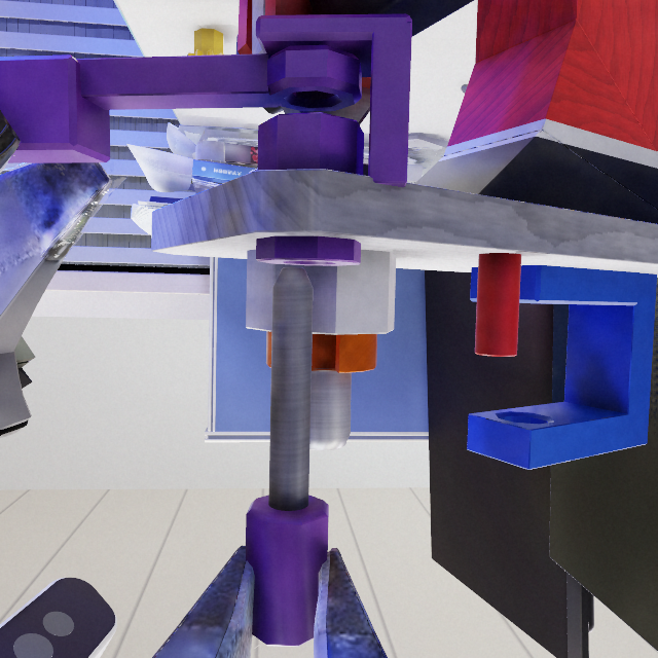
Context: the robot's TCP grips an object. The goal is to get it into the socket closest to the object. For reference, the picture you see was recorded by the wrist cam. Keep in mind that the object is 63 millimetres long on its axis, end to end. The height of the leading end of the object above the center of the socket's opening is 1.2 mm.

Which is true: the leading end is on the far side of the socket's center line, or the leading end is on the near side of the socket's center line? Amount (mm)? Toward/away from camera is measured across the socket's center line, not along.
Unclear from this view: probably between 9.0 mm to the near side and 5.0 mm to the far side. A closer look or another angle would help.
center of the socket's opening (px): (308, 262)
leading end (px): (293, 267)
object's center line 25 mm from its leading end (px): (290, 411)
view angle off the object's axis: 86°
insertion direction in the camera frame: [0.03, -1.00, -0.06]
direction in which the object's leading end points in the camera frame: [0.02, -1.00, -0.04]
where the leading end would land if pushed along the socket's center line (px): (293, 260)
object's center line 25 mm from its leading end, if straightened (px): (290, 410)
